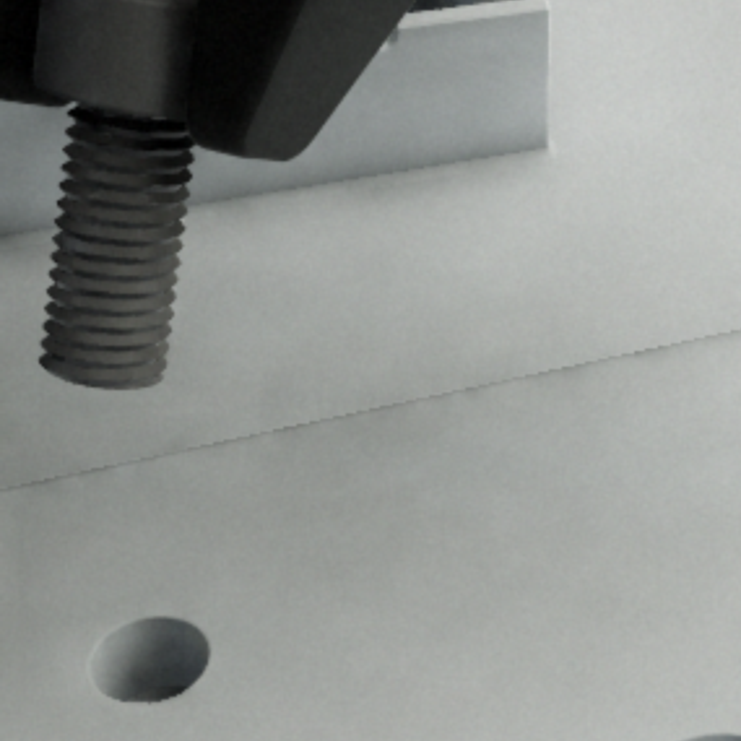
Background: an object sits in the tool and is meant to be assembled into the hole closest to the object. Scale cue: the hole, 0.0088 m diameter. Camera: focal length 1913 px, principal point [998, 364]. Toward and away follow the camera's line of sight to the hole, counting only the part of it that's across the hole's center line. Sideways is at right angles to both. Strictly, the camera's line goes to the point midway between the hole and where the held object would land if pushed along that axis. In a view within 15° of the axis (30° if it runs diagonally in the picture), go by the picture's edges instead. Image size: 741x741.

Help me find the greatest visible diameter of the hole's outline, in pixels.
120

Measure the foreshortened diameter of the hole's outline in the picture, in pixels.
83

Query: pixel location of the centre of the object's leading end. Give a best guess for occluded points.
[102, 372]

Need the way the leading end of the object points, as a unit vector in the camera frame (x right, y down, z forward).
[-0.23, 0.94, 0.24]

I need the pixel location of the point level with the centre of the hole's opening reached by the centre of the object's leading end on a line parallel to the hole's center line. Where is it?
[158, 652]

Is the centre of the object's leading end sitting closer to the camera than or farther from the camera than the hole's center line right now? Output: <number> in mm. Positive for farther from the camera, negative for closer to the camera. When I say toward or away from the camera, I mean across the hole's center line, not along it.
0.4

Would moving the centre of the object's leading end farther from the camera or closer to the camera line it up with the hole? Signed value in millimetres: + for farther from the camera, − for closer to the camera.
-0.4

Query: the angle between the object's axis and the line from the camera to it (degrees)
72

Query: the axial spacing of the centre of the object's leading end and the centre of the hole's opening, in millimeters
31.7

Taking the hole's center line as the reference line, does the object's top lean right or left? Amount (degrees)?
16° right

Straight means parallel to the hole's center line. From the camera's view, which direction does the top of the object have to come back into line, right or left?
Left

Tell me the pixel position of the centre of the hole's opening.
[149, 658]

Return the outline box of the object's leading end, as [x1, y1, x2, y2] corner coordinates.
[38, 353, 165, 391]

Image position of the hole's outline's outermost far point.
[141, 617]

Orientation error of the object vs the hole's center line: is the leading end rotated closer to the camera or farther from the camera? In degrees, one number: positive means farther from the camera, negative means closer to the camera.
-23

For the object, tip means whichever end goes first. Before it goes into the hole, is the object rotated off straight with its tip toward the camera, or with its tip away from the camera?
It's rotated with its tip toward the camera.

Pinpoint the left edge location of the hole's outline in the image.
[90, 671]

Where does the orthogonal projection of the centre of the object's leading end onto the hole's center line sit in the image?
[91, 377]

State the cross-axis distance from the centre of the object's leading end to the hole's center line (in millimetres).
0.9
